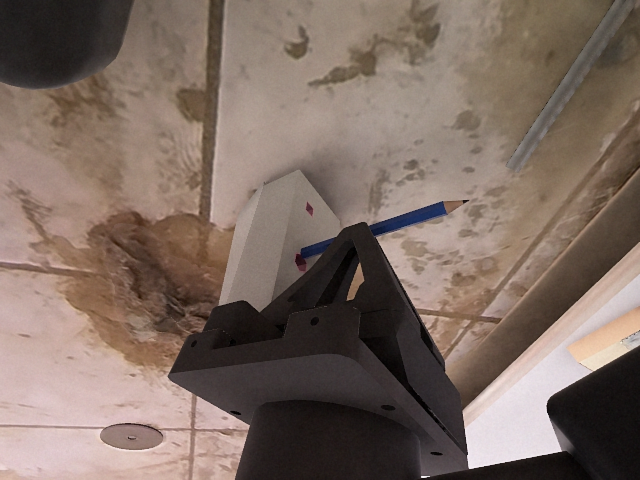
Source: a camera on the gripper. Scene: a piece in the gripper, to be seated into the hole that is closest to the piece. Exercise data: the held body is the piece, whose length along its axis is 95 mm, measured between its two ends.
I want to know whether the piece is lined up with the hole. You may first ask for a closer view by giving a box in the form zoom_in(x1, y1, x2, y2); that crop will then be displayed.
zoom_in(270, 200, 370, 300)
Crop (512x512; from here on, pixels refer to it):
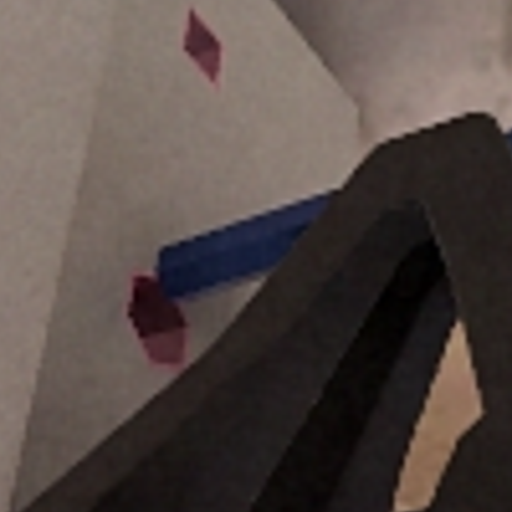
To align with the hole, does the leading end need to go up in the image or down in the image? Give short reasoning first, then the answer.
Leading end at (172, 275), hole at (158, 320)
Gap along the axis ≈ 1.8 mm
Pushed straight in, it lands at (159, 279)
Its miss has a component of 38.3 px up in the image
Scale that way ≈ 8.54 px/mm
Offset = 38.3 / 8.54 = 4.5 mm
Final answer: Down
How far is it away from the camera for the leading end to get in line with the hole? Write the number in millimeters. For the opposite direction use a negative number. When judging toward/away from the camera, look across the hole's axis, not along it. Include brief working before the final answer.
Leading end at (172, 275), hole at (158, 320)
Gap along the axis ≈ 1.8 mm
Pushed straight in, it lands at (159, 279)
Its miss has a component of 13.1 px away from the camera
Scale that way ≈ 4.41 px/mm
Offset = 13.1 / 4.41 = 3.0 mm
Final answer: -3.0
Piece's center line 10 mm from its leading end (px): (243, 252)
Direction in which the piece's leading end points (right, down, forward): [-0.84, 0.28, 0.46]
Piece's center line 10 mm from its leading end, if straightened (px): (243, 252)
